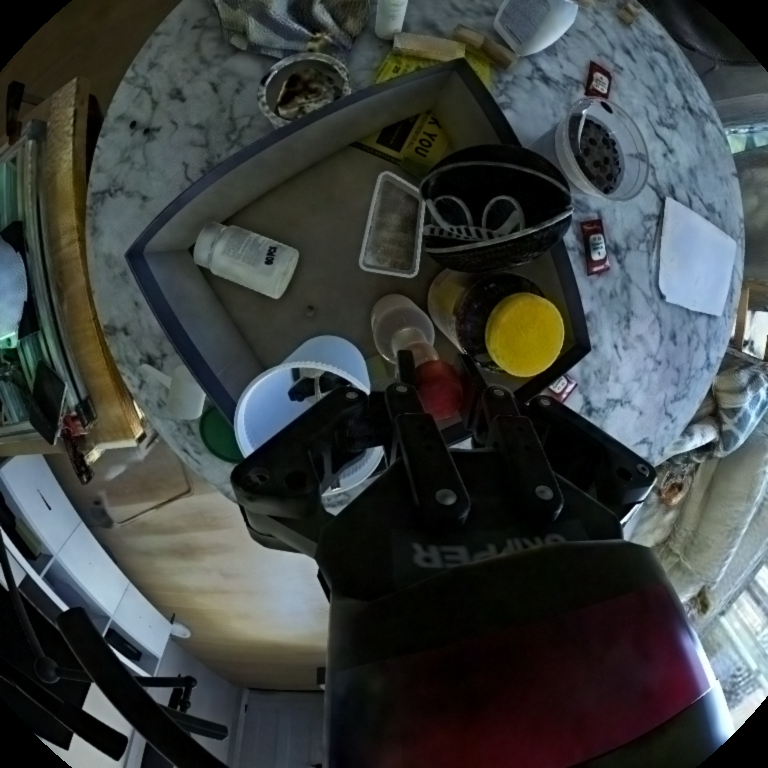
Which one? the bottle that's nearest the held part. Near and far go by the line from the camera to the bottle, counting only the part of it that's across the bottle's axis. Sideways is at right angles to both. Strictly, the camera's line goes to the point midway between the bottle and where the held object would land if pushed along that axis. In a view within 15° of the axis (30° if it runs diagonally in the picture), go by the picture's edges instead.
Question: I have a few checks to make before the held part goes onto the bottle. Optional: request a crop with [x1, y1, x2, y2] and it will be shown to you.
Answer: [370, 300, 500, 430]
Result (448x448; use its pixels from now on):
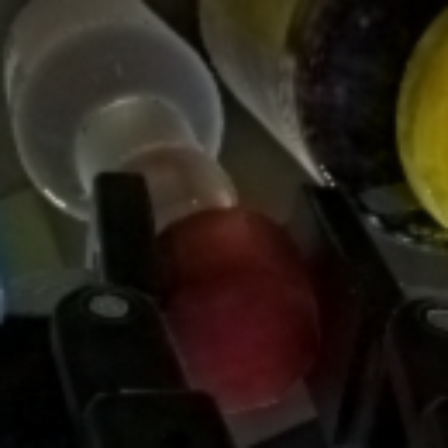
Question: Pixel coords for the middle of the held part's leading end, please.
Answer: (218, 281)
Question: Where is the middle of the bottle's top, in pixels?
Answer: (186, 252)
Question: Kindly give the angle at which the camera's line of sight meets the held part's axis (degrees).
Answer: 36°
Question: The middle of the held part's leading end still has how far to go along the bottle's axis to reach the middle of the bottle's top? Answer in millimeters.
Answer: 29.8 mm
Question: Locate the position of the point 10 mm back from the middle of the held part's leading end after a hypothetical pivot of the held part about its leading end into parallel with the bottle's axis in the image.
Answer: (233, 309)
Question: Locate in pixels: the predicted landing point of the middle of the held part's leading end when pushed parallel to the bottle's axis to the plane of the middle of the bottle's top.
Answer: (181, 214)
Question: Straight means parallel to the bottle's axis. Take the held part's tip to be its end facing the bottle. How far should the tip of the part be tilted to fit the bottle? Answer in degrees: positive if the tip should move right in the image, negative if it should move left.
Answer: -9°
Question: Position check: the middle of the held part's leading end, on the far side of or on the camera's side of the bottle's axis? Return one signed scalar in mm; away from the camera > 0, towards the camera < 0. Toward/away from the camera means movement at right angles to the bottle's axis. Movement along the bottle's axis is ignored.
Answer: -6.4
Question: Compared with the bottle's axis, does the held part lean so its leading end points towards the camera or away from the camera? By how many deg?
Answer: Towards, 11°
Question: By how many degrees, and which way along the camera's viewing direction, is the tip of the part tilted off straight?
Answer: 11° toward the camera
